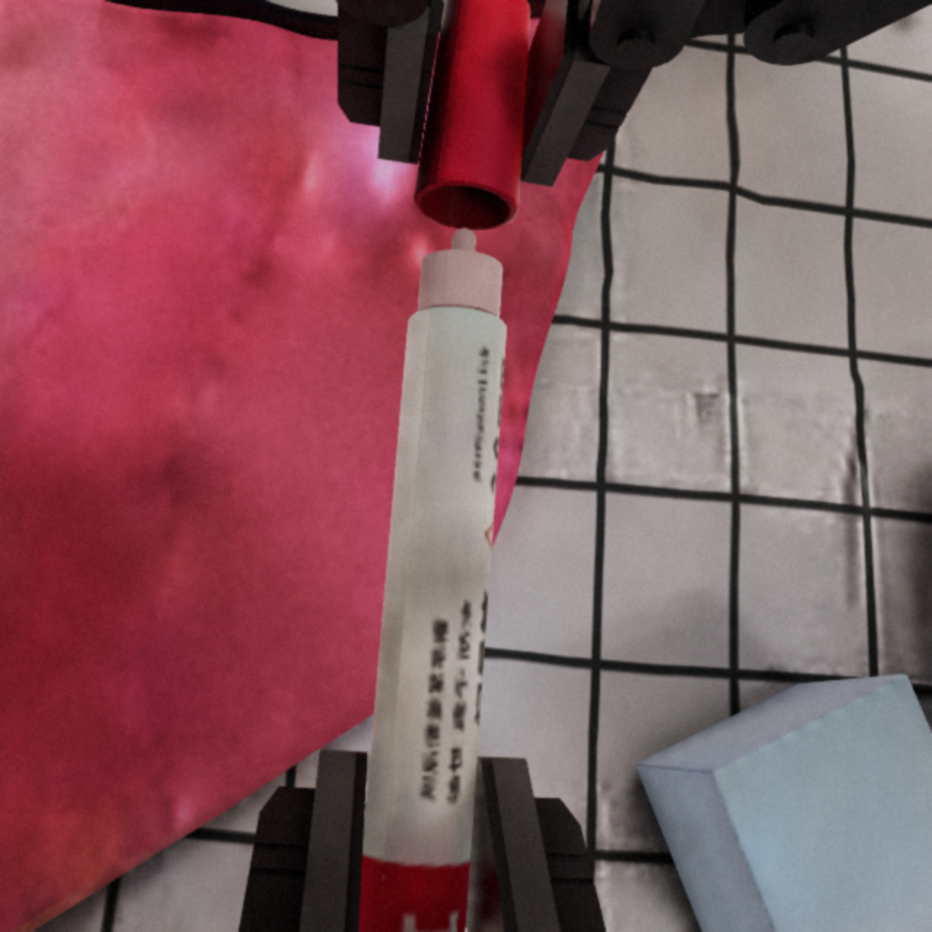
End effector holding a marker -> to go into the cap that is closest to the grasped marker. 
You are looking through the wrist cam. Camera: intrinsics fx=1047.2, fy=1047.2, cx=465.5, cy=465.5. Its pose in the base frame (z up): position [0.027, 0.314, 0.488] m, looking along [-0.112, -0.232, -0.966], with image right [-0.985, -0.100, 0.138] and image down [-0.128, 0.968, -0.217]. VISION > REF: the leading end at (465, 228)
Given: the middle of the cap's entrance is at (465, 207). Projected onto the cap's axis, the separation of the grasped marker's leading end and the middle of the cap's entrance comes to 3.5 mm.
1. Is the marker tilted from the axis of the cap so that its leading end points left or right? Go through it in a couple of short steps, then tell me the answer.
Leading end at (465, 228)
50 mm back along its center line: (440, 549)
If it were straight, that would be at (430, 546)
The difference has a component of 10.3 px right
At about 6.89 px/mm, that's 10.3 / 6.89 = 1.5 mm
Its back end leans asin(1.5 / 50) = 2° that way, so its leading end points left
So: left
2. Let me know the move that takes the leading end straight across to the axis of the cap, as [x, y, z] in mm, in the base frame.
[0.3, 0.0, -0.1]
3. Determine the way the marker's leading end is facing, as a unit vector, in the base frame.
[0.03, -1.00, 0.04]
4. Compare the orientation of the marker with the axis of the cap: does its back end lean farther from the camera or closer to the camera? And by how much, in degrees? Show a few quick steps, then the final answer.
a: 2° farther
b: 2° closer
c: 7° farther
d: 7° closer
Leading end at (465, 228)
50 mm back along its center line: (440, 549)
If it were straight, that would be at (430, 546)
The difference has a component of 2.2 px farther from the camera
At about 1.04 px/mm, that's 2.2 / 1.04 = 2.1 mm
Its back end leans asin(2.1 / 50) = 2° that way, so its leading end points closer to the camera
So: a
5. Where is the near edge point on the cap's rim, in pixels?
(467, 186)
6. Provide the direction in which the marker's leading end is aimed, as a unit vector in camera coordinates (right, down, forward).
[0.07, -0.98, 0.19]
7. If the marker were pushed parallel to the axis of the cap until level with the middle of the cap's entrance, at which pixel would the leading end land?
(467, 207)
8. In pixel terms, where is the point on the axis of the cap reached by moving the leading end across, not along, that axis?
(463, 228)
